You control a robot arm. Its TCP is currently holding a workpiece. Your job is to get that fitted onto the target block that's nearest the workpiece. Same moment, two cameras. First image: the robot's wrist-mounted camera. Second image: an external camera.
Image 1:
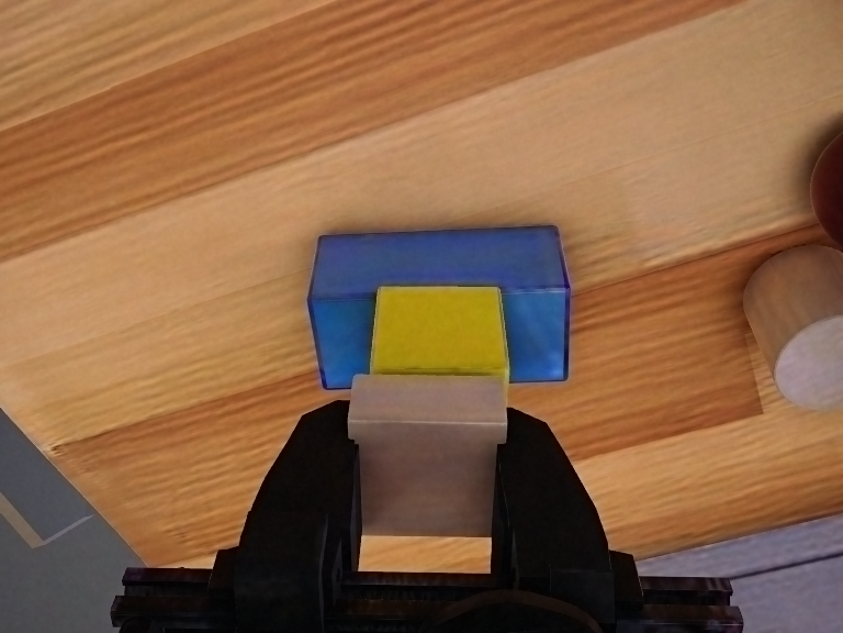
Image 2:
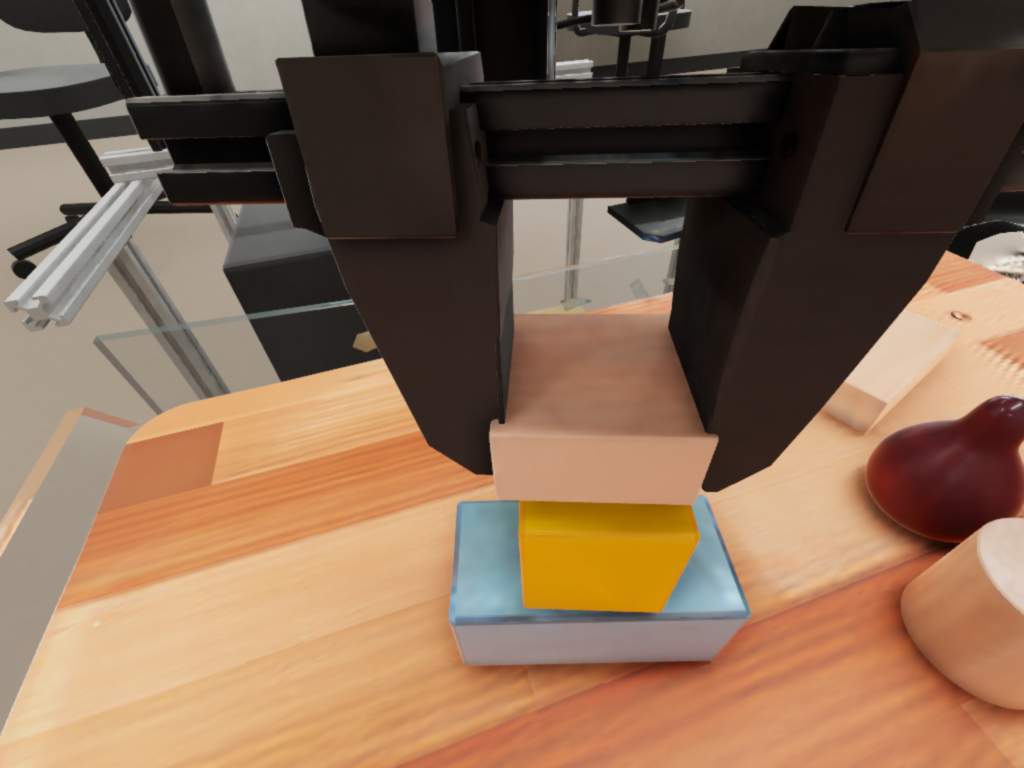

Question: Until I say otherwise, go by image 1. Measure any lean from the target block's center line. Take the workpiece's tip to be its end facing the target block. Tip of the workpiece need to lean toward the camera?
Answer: Yes
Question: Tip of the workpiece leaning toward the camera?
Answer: No
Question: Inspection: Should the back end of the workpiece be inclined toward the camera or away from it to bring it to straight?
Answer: The back end should be inclined 2.5° away from the camera.
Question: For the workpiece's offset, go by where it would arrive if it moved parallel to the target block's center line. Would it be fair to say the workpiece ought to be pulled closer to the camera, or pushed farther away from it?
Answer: pushed
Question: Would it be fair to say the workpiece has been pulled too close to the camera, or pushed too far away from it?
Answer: pulled
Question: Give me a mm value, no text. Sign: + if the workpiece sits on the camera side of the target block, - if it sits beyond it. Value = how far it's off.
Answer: 2.2
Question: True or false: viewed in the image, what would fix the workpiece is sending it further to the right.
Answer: True
